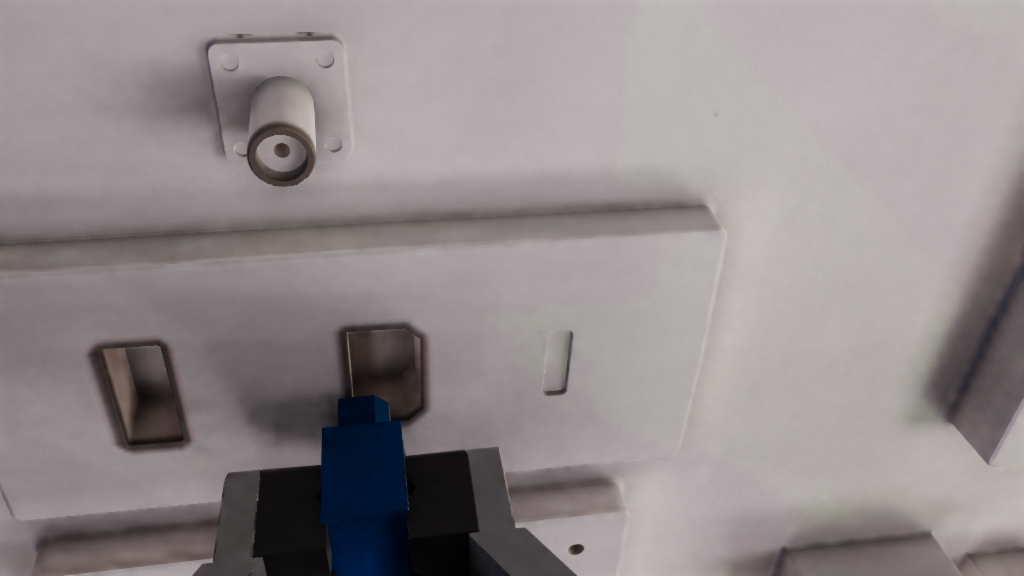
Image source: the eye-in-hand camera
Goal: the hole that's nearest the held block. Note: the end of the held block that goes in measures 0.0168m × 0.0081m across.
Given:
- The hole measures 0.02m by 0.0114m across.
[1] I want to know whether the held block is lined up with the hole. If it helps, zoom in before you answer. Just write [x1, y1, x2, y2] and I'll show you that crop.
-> [140, 216, 500, 576]
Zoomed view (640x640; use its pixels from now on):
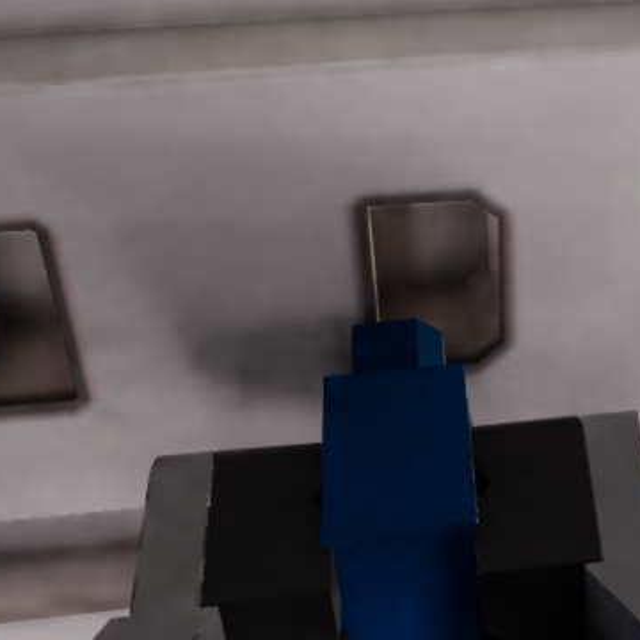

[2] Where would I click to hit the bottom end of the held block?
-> (405, 384)

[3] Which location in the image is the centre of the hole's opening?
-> (438, 288)

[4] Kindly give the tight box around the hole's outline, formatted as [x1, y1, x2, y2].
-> [368, 202, 502, 369]

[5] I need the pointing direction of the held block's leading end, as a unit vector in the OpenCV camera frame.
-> [-0.16, -0.59, 0.79]

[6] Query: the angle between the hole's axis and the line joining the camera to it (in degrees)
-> 42

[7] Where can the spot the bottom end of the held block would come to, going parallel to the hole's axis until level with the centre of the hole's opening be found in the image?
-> (405, 372)

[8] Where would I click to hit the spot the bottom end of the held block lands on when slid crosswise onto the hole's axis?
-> (439, 299)

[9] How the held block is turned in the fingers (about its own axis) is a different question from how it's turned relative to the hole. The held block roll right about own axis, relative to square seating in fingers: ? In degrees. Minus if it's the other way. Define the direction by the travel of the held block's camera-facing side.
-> -2

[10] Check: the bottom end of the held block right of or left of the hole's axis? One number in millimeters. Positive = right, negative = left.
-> -3.6

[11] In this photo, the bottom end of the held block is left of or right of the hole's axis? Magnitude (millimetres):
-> 3.6 mm left

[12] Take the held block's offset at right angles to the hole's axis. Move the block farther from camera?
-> No

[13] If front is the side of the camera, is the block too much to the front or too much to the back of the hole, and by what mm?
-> Too much to the back, 10.2 mm.

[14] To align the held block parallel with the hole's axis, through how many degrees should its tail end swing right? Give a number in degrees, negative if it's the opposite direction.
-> 1

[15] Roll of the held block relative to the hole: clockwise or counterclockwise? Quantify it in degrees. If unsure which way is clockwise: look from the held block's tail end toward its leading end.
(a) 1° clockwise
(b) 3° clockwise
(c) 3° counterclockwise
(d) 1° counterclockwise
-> c

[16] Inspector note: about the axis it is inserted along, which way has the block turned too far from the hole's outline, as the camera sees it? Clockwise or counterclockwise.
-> counterclockwise
